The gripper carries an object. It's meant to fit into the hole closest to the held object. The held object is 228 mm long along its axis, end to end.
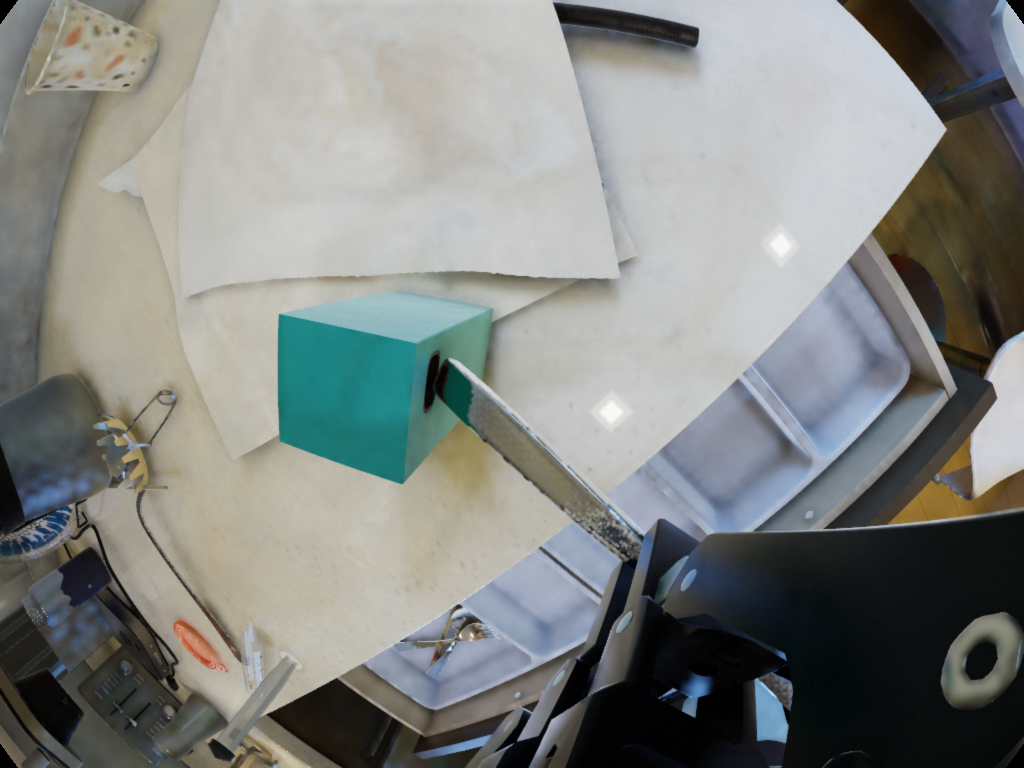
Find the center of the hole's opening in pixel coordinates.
[431, 381]

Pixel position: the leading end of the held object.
[440, 371]

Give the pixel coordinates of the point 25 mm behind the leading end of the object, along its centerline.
[487, 415]

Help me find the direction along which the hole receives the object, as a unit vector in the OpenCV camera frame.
[-0.96, -0.23, 0.14]

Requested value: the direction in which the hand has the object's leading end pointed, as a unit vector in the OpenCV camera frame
[-0.67, -0.56, 0.48]

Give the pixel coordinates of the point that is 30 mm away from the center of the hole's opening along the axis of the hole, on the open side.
[515, 402]

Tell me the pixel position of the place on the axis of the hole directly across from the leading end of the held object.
[437, 383]

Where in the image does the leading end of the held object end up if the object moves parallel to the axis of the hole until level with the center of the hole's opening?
[435, 370]

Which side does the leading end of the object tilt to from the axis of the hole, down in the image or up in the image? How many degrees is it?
23.9° up

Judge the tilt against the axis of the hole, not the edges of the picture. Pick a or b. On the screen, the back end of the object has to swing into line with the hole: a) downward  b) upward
b

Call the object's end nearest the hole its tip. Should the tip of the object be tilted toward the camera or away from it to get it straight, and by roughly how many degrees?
Toward the camera, 22.5°

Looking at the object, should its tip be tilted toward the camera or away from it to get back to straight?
toward

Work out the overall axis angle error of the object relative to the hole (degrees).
32.3
